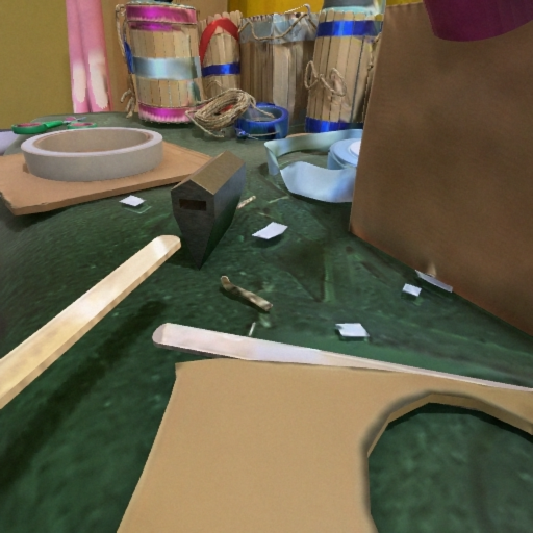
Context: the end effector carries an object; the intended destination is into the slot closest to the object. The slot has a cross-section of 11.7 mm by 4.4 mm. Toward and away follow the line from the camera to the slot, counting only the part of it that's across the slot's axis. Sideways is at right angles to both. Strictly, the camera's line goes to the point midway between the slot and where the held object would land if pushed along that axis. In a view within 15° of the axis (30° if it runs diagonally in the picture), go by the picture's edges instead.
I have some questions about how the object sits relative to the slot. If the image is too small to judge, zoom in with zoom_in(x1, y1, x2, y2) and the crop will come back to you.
zoom_in(50, 120, 230, 300)
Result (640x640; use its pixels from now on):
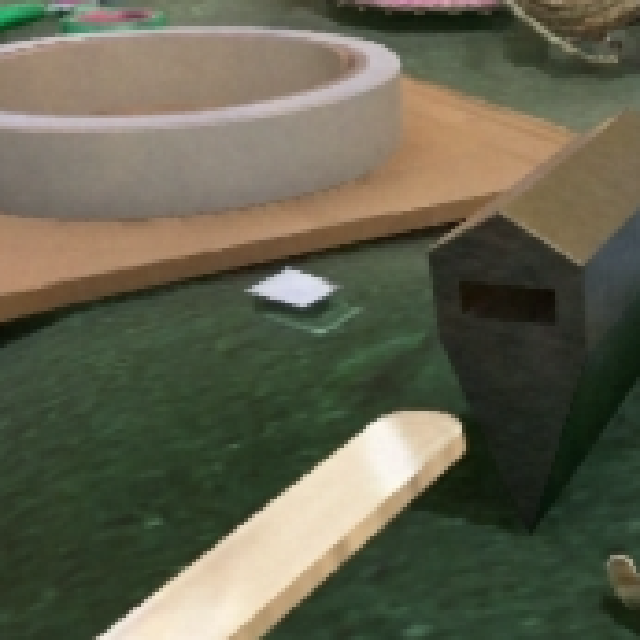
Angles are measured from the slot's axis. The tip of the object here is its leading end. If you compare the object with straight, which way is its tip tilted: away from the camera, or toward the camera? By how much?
Toward the camera, 8 degrees
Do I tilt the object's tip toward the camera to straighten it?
No.
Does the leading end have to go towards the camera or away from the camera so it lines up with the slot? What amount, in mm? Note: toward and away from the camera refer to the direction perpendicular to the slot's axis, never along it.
away, 4 mm
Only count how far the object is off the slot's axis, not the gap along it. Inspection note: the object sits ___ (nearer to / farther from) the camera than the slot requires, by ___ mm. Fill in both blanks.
Nearer to, 4 mm
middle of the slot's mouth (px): (507, 303)
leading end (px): (437, 421)
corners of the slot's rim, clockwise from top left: (458, 280), (554, 289), (557, 325), (462, 316)
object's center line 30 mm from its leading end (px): (213, 606)
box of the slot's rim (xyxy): [458, 280, 557, 325]
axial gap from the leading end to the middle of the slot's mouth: 31 mm
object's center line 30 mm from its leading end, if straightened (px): (263, 602)
